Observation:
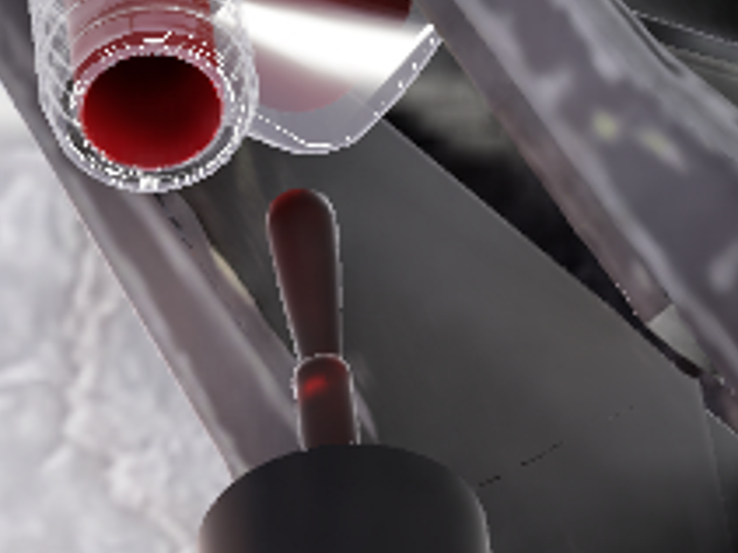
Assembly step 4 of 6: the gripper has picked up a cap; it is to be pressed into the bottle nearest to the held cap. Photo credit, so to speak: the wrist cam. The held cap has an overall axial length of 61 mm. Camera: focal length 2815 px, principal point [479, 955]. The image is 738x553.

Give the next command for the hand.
Shift the cap 7 mm left and 7 mm toward the camera. Then push it straight in.
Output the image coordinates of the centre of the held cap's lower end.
[299, 207]
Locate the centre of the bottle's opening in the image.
[151, 113]
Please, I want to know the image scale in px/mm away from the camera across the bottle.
15.0
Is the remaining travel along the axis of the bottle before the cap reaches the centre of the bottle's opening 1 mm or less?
Yes
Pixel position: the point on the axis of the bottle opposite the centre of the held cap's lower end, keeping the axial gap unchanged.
[152, 117]
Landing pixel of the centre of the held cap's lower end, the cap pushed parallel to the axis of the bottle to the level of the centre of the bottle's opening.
[298, 203]
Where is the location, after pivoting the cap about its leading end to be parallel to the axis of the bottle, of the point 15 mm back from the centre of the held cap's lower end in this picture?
[325, 397]
